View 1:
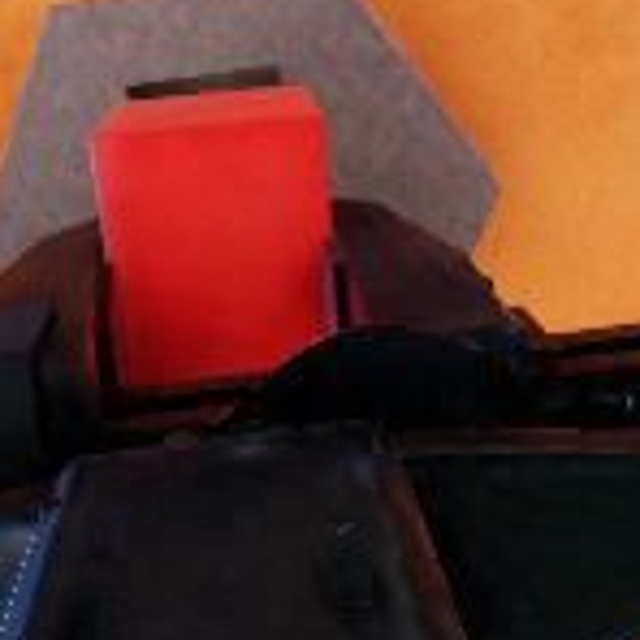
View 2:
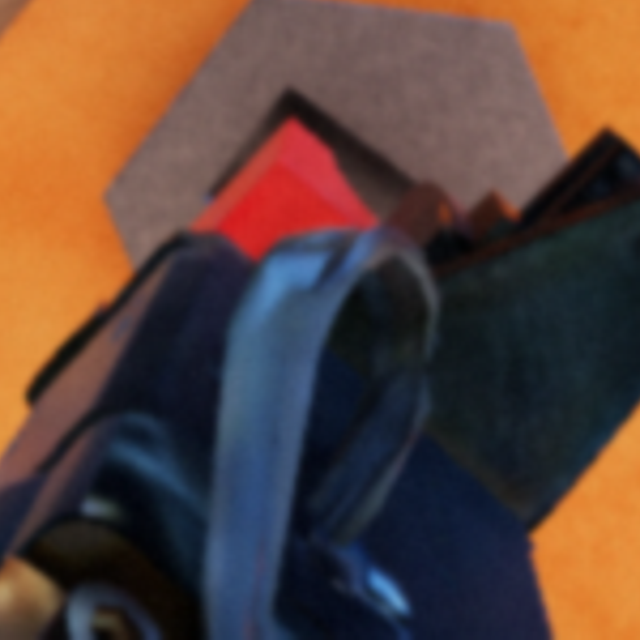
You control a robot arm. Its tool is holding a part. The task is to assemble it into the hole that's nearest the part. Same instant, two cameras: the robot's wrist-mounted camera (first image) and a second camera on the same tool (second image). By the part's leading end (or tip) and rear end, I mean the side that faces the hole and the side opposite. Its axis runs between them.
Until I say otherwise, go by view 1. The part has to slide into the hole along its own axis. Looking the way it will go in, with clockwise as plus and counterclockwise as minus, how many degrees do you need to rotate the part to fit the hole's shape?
-4°
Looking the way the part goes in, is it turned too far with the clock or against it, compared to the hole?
With it
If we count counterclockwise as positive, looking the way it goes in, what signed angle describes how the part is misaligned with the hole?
-4°
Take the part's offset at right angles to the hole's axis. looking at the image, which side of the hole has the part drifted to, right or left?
right
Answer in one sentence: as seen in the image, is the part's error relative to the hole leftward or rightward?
Its error is rightward.
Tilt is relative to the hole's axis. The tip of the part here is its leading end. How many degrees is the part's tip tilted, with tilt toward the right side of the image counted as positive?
-11°
